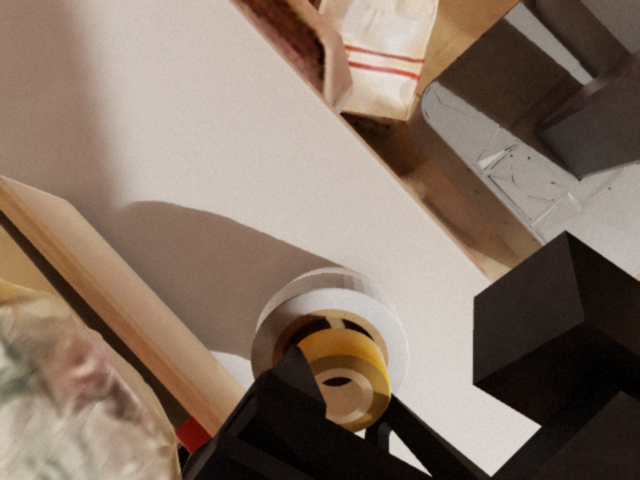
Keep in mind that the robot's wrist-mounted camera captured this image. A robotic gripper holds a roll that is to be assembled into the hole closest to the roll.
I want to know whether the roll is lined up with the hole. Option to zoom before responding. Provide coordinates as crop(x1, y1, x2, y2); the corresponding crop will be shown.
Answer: crop(250, 300, 430, 480)
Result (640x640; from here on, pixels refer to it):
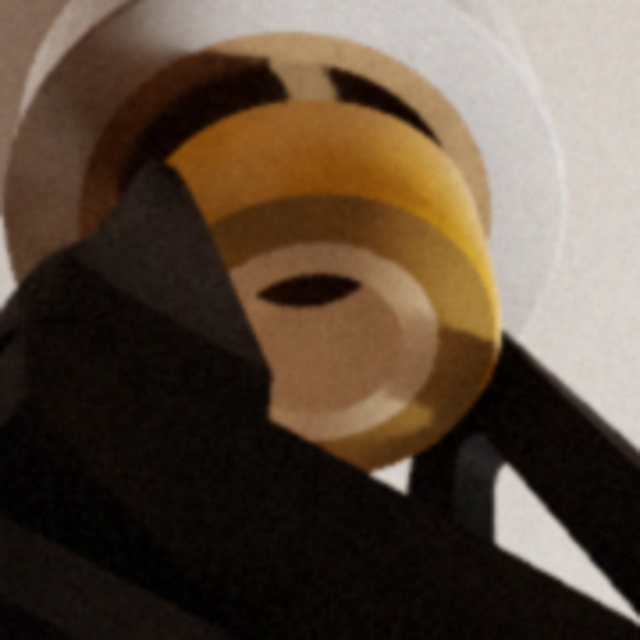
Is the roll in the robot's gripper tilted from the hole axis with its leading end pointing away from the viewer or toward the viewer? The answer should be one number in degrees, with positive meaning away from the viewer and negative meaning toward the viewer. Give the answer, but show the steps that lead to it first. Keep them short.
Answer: Leading end at x=304, y=242
10 mm back along its center line: x=310, y=295
If it were straight, that would be at x=308, y=289
The difference has a component of 7.0 px away from the viewer
At about 7.35 px/mm, that's 7.0 / 7.35 = 1.0 mm
Its rear end leans asin(1.0 / 10) = 6° that way, so its leading end points toward the viewer
=> -6
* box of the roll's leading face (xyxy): [130, 94, 478, 379]
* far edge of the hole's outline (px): x=296, y=369
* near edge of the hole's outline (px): x=274, y=61
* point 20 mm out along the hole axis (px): x=291, y=312
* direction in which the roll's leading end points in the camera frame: [-0.04, -0.39, 0.92]
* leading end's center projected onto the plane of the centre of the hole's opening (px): x=302, y=218
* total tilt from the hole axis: 6°
